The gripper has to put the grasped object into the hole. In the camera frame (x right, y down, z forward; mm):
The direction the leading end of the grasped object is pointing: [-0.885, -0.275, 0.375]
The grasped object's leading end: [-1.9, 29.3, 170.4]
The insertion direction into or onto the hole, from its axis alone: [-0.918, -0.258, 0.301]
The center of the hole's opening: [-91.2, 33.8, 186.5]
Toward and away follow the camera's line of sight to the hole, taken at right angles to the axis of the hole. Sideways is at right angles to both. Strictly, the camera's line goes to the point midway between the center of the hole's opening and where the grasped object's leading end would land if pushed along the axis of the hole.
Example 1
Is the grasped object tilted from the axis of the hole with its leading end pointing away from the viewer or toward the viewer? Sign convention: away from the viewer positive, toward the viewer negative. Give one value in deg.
4
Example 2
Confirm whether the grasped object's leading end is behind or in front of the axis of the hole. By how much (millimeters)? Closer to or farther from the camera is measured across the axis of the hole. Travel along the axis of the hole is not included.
Behind, 2.4 mm
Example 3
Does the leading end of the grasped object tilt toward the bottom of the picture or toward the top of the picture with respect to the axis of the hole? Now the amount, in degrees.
Up, 3 degrees
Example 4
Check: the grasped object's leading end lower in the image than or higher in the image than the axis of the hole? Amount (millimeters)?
Higher, 30.2 mm
